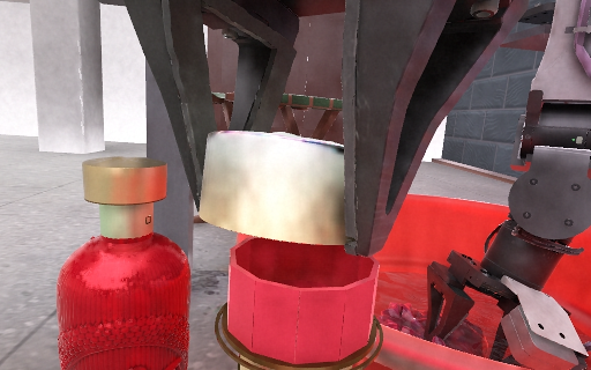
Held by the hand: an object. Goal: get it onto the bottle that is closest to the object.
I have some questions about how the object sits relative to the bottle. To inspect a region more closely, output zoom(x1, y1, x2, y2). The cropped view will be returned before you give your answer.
zoom(180, 10, 540, 370)
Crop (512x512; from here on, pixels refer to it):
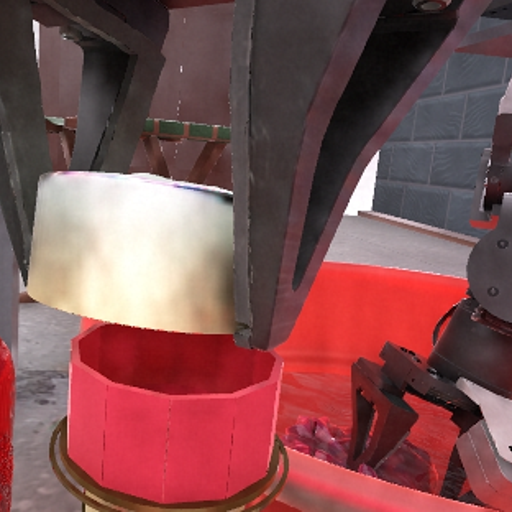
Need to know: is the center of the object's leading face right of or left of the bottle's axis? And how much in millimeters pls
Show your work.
Leading end at (145, 306), bottle at (176, 348)
Gap along the axis ≈ 6.4 mm
Pushed straight on, it lands at (143, 338)
Its miss has a component of 33.3 px left
Scale that way ≈ 5.16 px/mm
Offset = 33.3 / 5.16 = 6.5 mm
So: Left, 6.5 mm
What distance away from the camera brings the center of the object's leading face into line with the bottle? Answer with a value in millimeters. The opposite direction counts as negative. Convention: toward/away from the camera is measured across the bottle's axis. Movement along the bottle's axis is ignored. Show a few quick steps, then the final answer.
Leading end at (145, 306), bottle at (176, 348)
Gap along the axis ≈ 6.4 mm
Pushed straight on, it lands at (143, 338)
Its miss has a component of 8.4 px farther from the camera
Scale that way ≈ 1.88 px/mm
Offset = 8.4 / 1.88 = 4.5 mm
So: -4.5
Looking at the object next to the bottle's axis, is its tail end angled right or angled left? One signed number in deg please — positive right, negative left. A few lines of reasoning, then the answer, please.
Leading end at (145, 306)
20 mm back along its center line: (160, 205)
If it were straight, that would be at (151, 204)
The difference has a component of 9.0 px right
At about 5.22 px/mm, that's 9.0 / 5.22 = 1.7 mm
Its tail end leans asin(1.7 / 20) = 5° that way, so its leading end points left
So: 5
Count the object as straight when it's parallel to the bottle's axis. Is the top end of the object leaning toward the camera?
No
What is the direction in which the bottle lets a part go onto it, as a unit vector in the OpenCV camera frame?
[-0.06, 0.98, 0.18]
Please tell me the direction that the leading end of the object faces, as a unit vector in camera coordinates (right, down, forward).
[-0.15, 0.99, 0.04]
